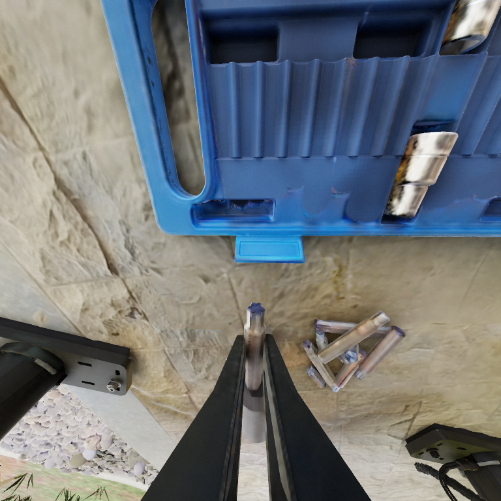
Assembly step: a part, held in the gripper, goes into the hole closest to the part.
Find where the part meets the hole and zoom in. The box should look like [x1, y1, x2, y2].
[200, 310, 300, 410]
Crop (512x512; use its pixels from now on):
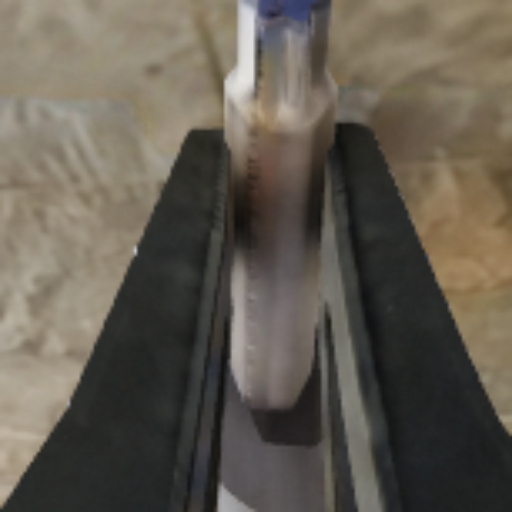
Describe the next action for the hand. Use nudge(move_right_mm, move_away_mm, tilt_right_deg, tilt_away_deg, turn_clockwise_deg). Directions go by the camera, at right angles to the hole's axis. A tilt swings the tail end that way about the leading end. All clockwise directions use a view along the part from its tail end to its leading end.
nudge(2.9, -1.9, -1, 6, 0)
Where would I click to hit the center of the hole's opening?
(291, 388)
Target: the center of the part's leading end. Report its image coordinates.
(270, 368)
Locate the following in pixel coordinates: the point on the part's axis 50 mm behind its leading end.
(279, 151)
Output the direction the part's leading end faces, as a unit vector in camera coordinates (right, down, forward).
[-0.01, 0.86, 0.51]
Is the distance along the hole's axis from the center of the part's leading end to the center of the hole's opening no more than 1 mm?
Yes
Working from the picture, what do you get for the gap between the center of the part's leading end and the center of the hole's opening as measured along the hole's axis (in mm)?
0.8 mm
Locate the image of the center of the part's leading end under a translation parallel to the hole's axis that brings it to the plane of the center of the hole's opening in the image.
(270, 371)
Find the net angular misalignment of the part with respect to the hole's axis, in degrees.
6°
